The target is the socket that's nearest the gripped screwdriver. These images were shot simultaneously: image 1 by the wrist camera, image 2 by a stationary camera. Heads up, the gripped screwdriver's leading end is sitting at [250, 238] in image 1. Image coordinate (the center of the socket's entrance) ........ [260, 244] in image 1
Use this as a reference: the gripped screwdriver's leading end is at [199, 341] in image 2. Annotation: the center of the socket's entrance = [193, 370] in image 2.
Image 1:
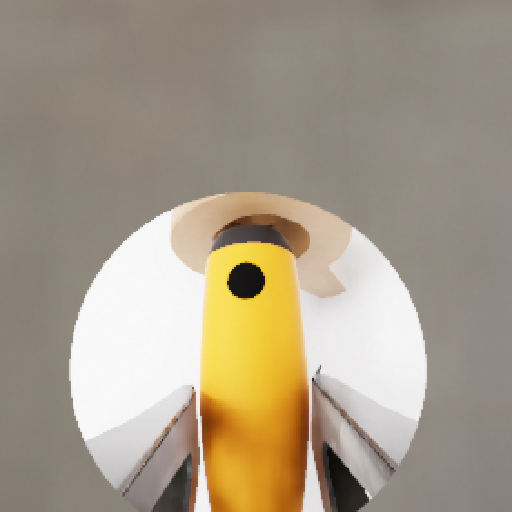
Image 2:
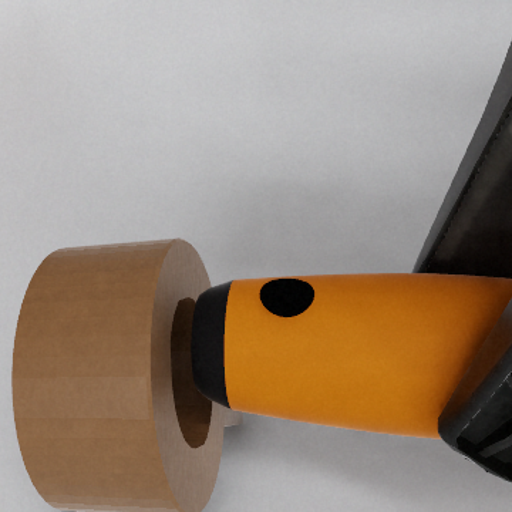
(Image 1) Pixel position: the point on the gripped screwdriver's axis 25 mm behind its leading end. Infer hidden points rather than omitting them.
[252, 332]

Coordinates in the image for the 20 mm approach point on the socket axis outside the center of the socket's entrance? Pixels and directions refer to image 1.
[263, 310]

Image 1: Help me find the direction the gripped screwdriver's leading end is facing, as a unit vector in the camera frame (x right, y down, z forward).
[-0.02, -0.97, 0.23]

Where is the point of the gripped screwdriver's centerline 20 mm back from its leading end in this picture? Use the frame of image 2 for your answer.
[315, 347]

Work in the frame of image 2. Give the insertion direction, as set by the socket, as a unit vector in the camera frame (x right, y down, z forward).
[-0.93, 0.11, 0.36]

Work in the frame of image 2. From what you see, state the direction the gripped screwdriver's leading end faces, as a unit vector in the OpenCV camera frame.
[-0.95, 0.02, 0.31]

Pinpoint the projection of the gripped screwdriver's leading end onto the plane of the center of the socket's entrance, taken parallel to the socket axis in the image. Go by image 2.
[178, 342]

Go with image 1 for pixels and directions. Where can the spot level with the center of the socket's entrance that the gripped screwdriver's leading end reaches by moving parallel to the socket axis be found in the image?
[249, 225]

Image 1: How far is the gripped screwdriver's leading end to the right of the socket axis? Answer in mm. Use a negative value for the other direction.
-2.8

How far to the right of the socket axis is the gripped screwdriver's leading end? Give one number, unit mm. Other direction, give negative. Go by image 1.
-2.8

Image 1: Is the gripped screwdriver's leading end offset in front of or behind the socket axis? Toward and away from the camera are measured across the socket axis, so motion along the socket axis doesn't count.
in front

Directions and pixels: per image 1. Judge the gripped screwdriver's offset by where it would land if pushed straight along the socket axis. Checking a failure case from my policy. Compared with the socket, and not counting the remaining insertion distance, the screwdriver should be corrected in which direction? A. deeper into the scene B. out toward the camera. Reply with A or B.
A

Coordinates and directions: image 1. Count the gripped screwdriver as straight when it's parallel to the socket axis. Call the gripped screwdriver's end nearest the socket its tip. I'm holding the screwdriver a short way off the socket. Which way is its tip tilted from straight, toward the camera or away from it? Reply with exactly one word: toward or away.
toward

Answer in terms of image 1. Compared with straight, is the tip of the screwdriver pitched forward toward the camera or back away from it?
The tip is pitched forward toward the camera.

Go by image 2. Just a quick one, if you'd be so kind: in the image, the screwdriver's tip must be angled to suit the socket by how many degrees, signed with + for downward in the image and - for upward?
+5°

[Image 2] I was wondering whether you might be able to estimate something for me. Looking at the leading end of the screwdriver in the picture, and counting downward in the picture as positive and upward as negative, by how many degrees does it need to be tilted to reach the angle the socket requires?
+5°
